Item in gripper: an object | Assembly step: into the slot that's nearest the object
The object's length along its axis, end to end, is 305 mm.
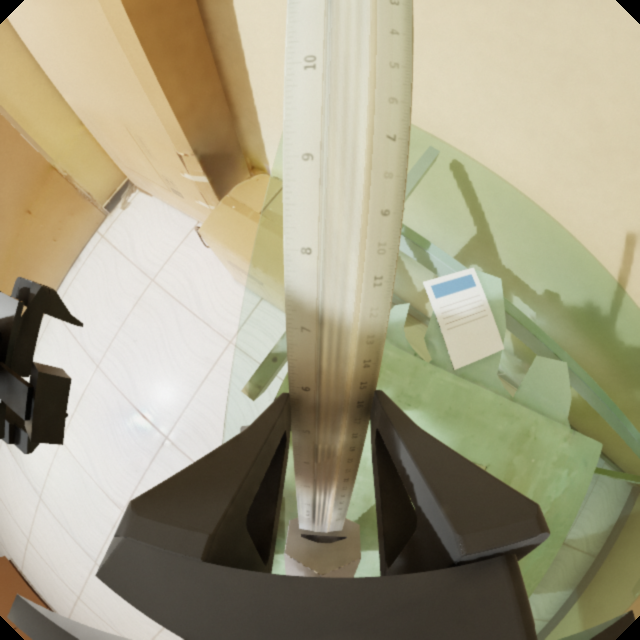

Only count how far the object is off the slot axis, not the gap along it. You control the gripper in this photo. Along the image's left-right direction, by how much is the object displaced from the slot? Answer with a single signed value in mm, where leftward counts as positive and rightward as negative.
+3.1 mm
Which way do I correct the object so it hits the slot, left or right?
right
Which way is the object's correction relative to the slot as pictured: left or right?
Right
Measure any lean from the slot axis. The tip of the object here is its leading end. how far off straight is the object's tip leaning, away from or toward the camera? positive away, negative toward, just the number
+12°
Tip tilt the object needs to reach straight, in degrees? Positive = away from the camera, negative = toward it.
-12°
